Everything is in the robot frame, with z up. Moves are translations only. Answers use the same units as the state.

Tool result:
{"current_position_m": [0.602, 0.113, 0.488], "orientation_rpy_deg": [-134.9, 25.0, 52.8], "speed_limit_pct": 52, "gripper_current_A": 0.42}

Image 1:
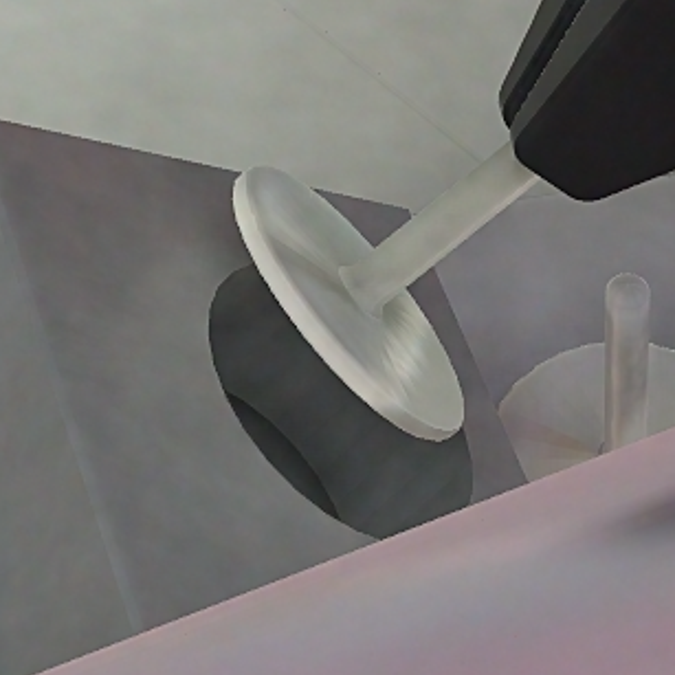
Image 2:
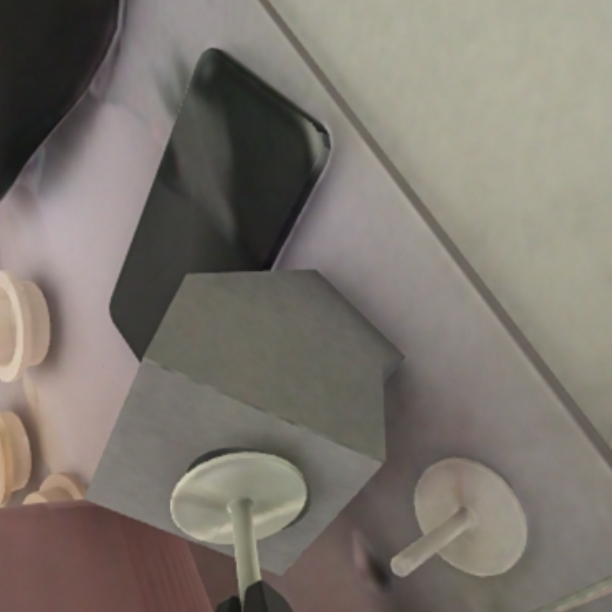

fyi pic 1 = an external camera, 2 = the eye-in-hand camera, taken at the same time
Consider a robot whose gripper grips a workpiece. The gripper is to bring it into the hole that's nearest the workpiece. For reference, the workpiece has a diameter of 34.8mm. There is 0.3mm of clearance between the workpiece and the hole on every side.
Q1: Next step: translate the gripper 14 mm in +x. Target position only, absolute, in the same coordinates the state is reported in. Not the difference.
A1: [0.616, 0.113, 0.488]

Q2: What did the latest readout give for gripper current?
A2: 0.42 A
